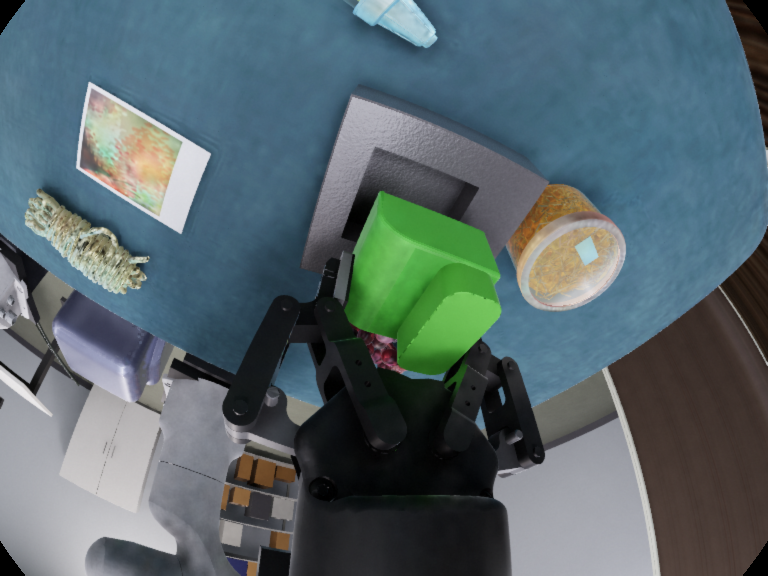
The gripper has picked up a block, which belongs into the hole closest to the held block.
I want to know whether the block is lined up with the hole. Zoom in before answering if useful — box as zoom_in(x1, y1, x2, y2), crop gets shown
zoom_in(230, 110, 570, 450)
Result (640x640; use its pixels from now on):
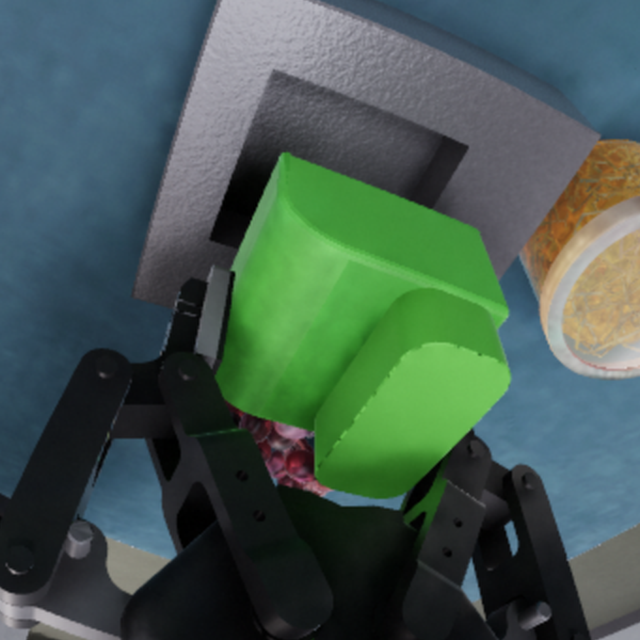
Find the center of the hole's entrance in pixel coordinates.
(333, 193)
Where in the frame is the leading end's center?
(340, 272)
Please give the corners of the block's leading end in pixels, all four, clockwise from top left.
(282, 149), (481, 230), (383, 367), (211, 313)
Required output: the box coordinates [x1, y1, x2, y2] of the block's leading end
[211, 149, 481, 367]
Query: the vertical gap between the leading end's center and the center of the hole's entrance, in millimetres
22.1
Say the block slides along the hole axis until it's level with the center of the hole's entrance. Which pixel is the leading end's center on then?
(337, 232)
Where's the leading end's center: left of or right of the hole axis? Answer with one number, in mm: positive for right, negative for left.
0.2
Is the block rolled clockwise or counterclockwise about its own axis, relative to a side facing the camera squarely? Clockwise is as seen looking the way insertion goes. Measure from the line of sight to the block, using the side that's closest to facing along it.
Clockwise
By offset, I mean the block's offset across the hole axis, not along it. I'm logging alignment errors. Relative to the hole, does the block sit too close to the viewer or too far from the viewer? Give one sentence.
It sits too far from the viewer.
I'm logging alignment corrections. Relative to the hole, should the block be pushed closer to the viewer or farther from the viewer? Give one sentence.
It should be pushed closer to the viewer.
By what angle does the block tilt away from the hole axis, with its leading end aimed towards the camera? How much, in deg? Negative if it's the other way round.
-1
